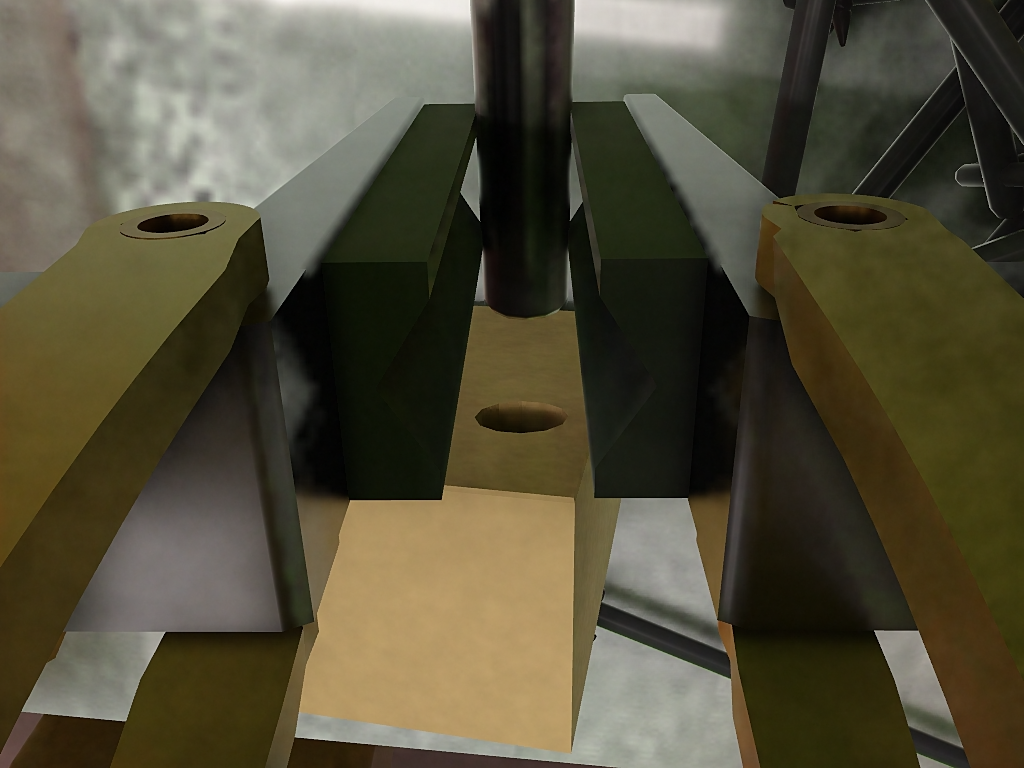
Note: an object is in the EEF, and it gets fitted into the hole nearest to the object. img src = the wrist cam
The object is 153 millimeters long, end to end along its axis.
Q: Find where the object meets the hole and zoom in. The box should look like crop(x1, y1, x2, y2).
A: crop(190, 30, 770, 610)
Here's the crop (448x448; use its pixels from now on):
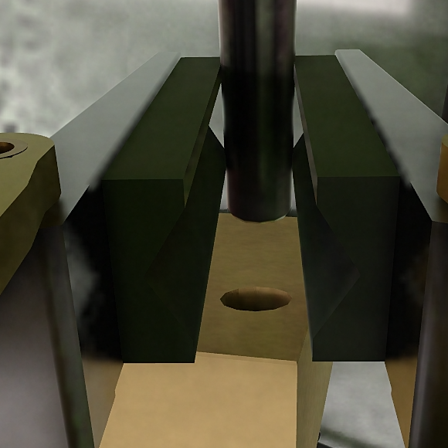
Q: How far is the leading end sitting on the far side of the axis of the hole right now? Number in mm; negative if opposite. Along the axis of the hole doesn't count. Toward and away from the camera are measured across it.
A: +2
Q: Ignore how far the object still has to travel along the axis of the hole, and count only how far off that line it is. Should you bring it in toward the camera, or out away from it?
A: In toward the camera
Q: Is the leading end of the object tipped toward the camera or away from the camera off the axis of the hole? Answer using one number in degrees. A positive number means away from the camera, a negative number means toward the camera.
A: +15
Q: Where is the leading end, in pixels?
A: (259, 212)
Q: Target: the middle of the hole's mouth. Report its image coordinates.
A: (256, 298)
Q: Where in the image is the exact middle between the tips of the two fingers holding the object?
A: (258, 114)
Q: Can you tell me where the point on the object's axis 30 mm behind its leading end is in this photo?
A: (257, 64)
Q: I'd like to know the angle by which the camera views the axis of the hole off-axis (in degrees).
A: 64°
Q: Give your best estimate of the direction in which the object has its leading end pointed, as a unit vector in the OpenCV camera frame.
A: [0.02, 0.78, 0.62]
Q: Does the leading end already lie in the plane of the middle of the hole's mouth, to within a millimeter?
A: no
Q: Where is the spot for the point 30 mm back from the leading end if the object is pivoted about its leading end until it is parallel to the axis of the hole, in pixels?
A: (257, 53)
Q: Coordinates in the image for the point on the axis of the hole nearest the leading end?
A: (254, 215)
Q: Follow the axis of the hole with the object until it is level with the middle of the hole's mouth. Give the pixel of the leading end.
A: (260, 294)
